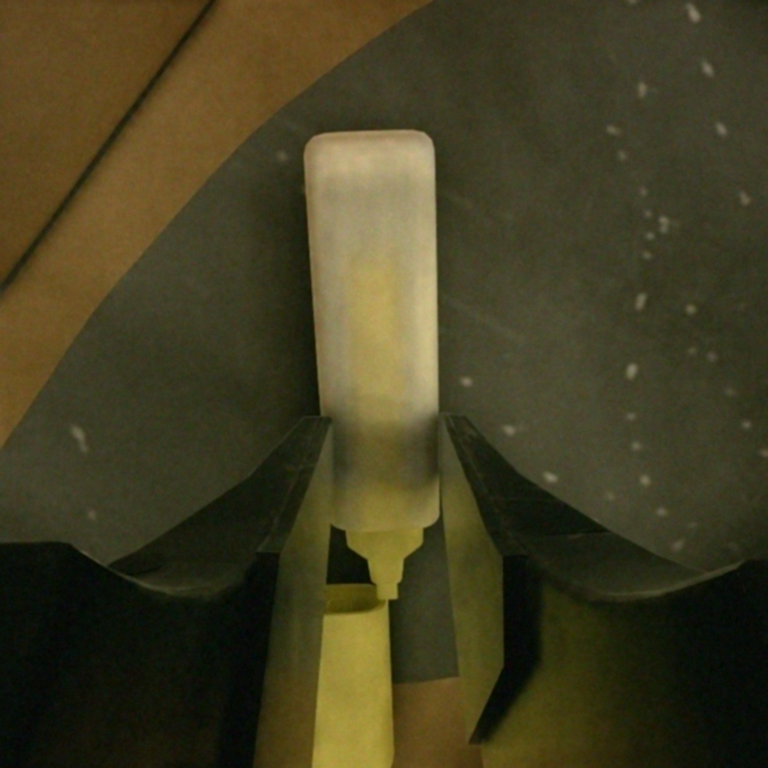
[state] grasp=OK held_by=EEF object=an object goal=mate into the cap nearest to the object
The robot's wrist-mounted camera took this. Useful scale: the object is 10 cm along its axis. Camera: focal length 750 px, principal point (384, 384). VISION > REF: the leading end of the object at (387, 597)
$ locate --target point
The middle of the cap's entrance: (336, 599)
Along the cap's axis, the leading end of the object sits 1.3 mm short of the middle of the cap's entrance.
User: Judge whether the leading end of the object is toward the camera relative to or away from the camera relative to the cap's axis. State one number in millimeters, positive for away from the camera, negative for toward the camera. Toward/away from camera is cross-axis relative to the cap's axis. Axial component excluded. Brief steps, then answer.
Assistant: Leading end at (387, 597), cap at (336, 599)
Gap along the axis ≈ 1.3 mm
Pushed straight in, it lands at (387, 602)
Its miss has a component of 7.4 px toward the camera
Scale that way ≈ 2.01 px/mm
Offset = 7.4 / 2.01 = 3.7 mm
Answer: -3.7

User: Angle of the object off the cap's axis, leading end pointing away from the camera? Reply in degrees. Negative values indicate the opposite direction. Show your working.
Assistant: If it were straight, the object would be seen about 64° from end-on
It's seen about 51° from end-on
Its rear end leans 64 - 51 = 13° toward the camera, so its leading end points away from the camera
Answer: 13

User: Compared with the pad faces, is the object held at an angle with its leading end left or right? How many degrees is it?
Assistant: right, 1°

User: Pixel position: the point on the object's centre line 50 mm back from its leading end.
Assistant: (379, 395)

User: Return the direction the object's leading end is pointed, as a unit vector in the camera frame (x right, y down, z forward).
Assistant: [0.03, 0.92, 0.39]
